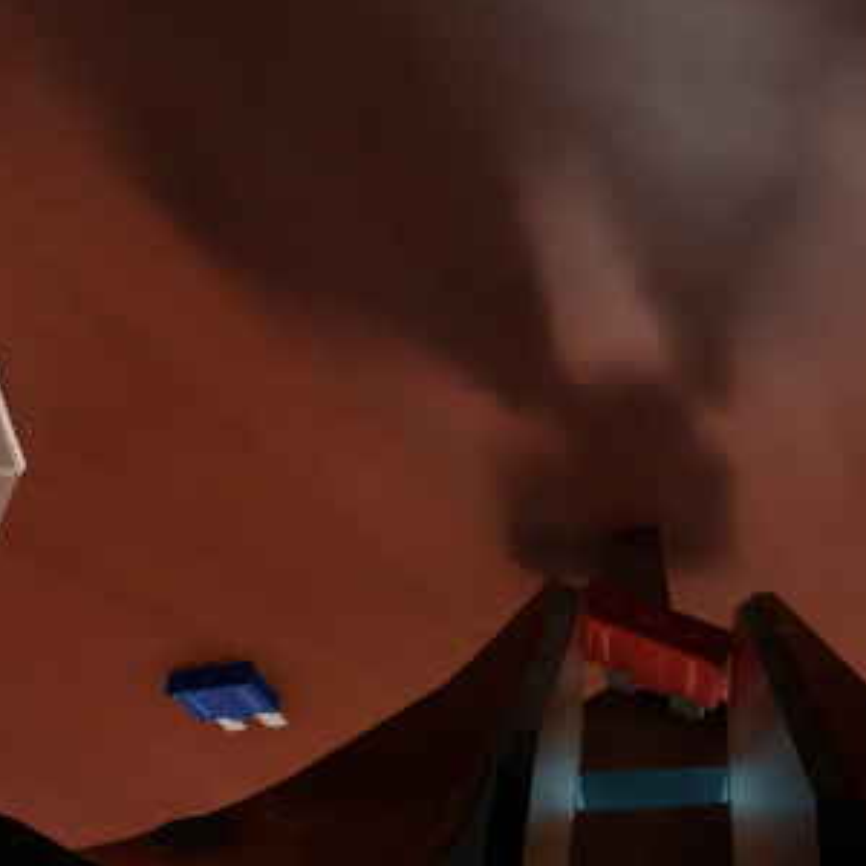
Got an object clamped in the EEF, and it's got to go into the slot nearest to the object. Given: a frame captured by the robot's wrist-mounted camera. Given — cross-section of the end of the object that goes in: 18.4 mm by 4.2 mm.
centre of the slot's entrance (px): (652, 788)
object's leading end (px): (653, 700)
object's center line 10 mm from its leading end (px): (653, 662)
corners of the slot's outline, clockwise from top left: (576, 775), (725, 767), (728, 801), (577, 809)
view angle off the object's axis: 29°
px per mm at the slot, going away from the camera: 7.0
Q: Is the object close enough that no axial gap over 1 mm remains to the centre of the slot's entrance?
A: yes
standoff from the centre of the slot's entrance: 0.0003 m
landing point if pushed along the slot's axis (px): (653, 701)
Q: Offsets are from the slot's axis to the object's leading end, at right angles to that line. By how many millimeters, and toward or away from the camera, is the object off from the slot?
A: 12.9 mm away from the camera.
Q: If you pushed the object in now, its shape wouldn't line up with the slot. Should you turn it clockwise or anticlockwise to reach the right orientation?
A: Turn it anticlockwise.
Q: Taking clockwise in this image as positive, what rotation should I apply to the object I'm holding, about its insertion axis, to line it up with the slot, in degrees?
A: -28°
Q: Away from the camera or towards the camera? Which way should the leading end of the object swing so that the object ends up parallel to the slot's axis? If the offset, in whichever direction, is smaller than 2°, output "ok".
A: ok
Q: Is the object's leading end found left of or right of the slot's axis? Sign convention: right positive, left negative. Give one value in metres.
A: 0.0005
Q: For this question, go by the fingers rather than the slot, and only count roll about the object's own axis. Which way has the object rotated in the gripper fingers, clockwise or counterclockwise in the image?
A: Clockwise
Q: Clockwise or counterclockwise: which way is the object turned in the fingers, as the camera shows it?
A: clockwise
